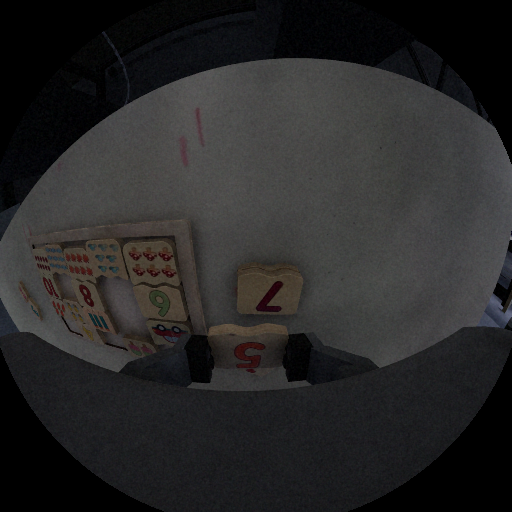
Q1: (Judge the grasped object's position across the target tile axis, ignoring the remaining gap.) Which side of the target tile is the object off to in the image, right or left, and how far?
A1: Left, 13 mm
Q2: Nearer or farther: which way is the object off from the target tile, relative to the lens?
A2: Farther
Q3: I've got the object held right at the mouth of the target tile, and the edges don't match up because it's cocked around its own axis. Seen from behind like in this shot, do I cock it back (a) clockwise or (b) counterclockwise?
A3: a
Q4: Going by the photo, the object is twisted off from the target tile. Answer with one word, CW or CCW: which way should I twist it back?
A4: CW
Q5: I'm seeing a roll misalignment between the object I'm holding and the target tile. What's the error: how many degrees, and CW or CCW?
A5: 3° CCW
